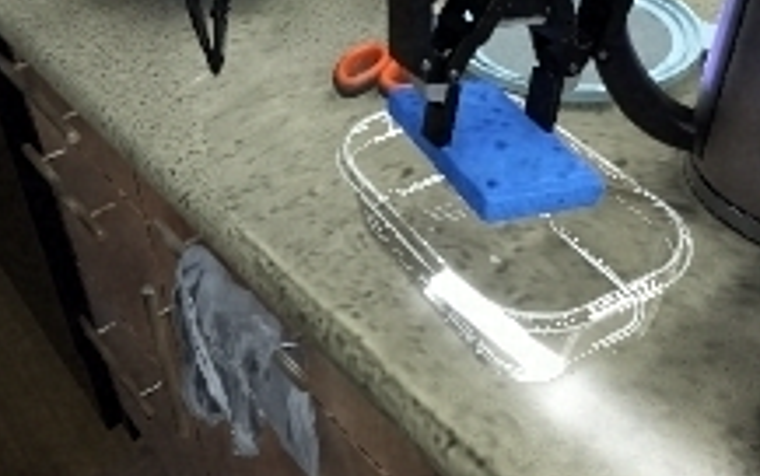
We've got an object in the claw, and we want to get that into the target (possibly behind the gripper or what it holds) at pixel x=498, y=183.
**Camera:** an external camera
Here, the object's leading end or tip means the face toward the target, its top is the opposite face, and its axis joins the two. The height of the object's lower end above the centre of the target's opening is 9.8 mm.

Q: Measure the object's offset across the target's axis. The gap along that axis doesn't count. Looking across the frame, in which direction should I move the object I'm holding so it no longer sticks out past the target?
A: To the right.
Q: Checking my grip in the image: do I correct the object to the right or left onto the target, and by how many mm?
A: Right, 8 mm
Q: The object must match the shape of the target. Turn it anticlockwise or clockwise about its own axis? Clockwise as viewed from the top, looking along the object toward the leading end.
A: Anticlockwise
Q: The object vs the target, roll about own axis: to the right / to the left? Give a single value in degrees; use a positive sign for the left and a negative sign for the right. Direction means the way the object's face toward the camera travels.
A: 5
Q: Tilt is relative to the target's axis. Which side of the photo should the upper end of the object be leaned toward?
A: The left.
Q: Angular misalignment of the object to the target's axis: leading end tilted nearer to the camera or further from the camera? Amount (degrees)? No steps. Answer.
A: Nearer, 6 degrees
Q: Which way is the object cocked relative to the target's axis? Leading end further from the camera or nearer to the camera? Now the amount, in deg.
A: Nearer, 6 degrees
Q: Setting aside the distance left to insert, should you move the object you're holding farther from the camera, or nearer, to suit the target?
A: Nearer
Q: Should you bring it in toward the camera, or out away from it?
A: In toward the camera
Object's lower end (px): [485, 154]
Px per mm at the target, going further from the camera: 1.2
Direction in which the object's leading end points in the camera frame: [-0.09, 0.86, 0.51]
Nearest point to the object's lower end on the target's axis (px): [498, 169]
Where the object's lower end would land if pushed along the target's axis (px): [484, 168]
